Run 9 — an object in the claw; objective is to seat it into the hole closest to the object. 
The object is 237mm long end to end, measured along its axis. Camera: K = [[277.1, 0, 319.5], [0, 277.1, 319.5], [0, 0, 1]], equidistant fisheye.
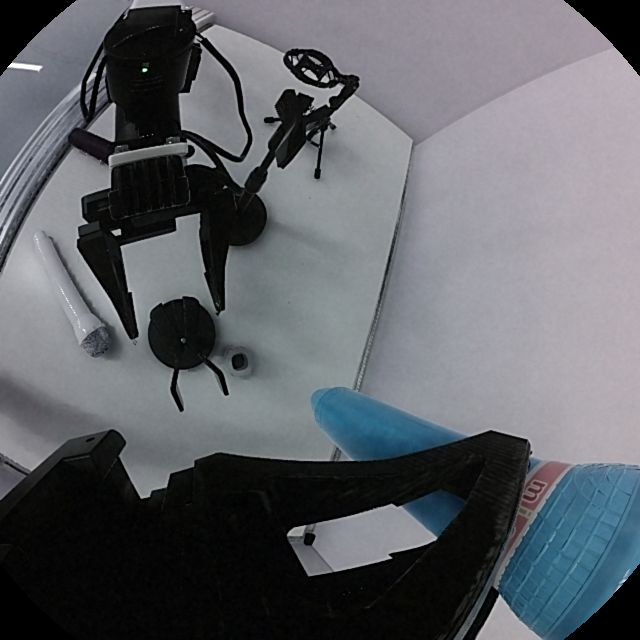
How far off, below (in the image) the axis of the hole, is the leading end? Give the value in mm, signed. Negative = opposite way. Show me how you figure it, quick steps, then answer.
Leading end at (320, 398), hole at (239, 362)
Gap along the axis ≈ 239.2 mm
Pushed straight in, it lands at (246, 366)
Its miss has a component of 4.8 px toward the bottom of the picture
Scale that way ≈ 0.65 px/mm
Offset = 4.8 / 0.65 = 7.4 mm
So: 7.4
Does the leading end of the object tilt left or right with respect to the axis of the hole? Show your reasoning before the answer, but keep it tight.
Leading end at (320, 398)
50 mm back along its center line: (347, 417)
If it were straight, that would be at (360, 413)
The difference has a component of 12.0 px left
At about 1.4 px/mm, that's 12.0 / 1.4 = 8.6 mm
Its tail end leans asin(8.6 / 50) = 10° that way, so its leading end points right
So: right
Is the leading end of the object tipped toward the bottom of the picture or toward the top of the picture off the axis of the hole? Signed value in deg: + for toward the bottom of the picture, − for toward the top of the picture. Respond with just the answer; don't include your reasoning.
-1
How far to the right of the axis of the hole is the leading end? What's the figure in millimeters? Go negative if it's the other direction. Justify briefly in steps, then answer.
Leading end at (320, 398), hole at (239, 362)
Gap along the axis ≈ 239.2 mm
Pushed straight in, it lands at (246, 366)
Its miss has a component of 6.6 px right
Scale that way ≈ 0.63 px/mm
Offset = 6.6 / 0.63 = 10.5 mm
So: 10.5
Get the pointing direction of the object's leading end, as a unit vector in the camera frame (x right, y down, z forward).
[-0.32, 0.04, 0.95]
